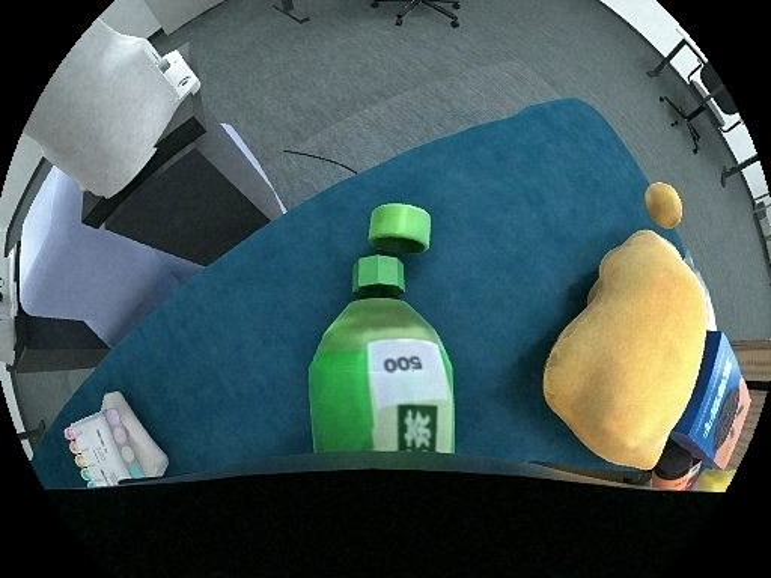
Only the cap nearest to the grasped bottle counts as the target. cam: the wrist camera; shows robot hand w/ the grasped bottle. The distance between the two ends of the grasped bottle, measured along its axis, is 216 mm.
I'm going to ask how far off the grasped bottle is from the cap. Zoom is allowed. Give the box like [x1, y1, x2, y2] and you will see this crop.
[270, 220, 510, 460]
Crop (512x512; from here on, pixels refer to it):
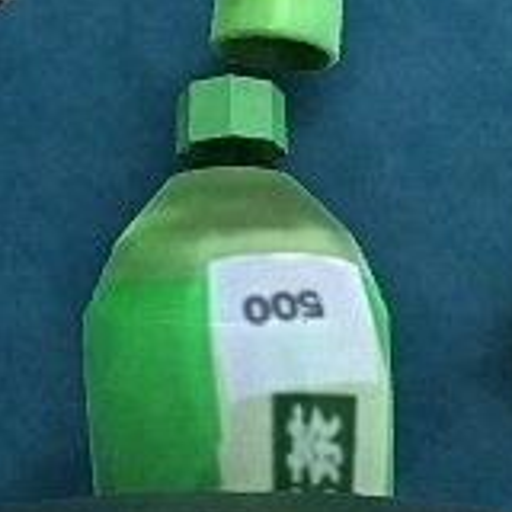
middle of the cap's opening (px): (274, 54)
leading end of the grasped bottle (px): (230, 96)
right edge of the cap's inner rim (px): (331, 61)
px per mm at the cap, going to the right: 4.2
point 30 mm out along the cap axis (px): (260, 181)
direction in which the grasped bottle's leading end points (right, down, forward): [-0.02, -0.95, 0.30]
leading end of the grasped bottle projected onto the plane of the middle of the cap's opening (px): (235, 57)
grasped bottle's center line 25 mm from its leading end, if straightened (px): (218, 199)

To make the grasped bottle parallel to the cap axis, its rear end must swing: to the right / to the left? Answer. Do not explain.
left

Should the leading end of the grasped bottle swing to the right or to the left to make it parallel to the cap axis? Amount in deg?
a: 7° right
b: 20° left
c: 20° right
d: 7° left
a

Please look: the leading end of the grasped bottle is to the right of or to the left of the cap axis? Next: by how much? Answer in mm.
9.1 mm left

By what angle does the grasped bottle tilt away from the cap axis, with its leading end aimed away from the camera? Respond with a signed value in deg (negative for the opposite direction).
10

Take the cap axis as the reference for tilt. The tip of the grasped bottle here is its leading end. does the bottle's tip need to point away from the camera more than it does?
no

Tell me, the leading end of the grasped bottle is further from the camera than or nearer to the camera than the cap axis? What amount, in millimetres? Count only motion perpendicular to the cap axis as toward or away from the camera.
Unclear from this view: somewhere between 0.0 mm and 11.0 mm further. I'd look again from closer, or from another side.
